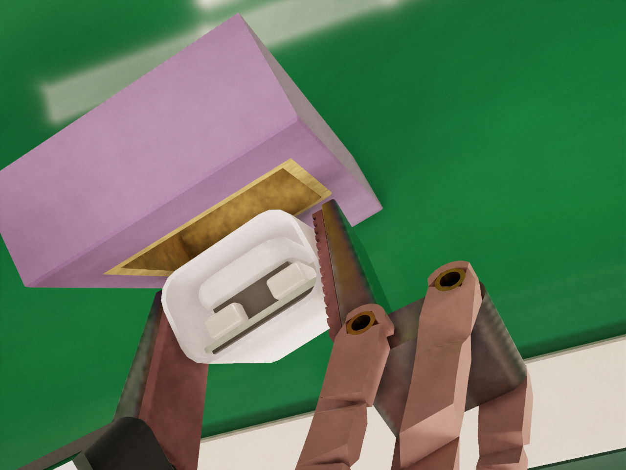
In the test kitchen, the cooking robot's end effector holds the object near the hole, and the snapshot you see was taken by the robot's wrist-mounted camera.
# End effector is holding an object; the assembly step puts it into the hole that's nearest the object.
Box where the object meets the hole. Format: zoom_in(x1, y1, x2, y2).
zoom_in(20, 70, 410, 460)
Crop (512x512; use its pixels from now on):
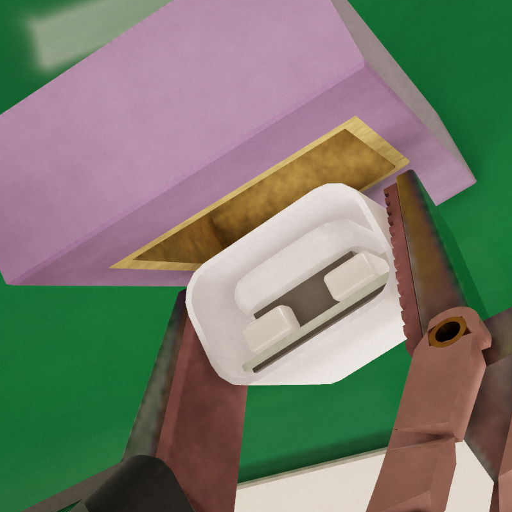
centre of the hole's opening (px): [280, 207]
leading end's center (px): [303, 243]
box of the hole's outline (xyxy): [131, 128, 399, 266]
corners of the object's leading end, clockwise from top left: [187, 274], [330, 177], [399, 218], [281, 295]
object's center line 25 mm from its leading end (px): [353, 339]
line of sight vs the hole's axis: 76°
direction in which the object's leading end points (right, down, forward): [-0.47, -0.82, 0.33]
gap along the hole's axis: 6.9 mm
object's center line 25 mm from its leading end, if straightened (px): [355, 341]
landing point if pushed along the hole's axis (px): [289, 217]
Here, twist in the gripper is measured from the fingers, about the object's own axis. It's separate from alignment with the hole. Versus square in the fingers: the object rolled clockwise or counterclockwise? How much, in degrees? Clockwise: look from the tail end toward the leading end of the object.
counterclockwise, 1°
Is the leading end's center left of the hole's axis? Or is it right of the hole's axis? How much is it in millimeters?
right, 0.7 mm
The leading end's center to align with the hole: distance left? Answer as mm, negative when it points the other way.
0.7
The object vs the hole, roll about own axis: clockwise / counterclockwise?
counterclockwise
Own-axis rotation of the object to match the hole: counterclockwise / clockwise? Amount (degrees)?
clockwise, 2°
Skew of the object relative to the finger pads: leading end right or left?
left
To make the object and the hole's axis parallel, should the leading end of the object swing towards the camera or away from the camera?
towards
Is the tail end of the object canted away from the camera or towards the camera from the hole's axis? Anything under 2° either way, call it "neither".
towards
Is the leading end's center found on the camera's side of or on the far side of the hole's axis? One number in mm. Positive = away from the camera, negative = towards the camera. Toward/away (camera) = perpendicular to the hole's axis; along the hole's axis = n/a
12.4
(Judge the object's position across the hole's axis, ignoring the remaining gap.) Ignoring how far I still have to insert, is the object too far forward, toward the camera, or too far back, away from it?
It's too far back.
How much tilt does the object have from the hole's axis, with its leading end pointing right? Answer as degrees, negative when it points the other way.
0
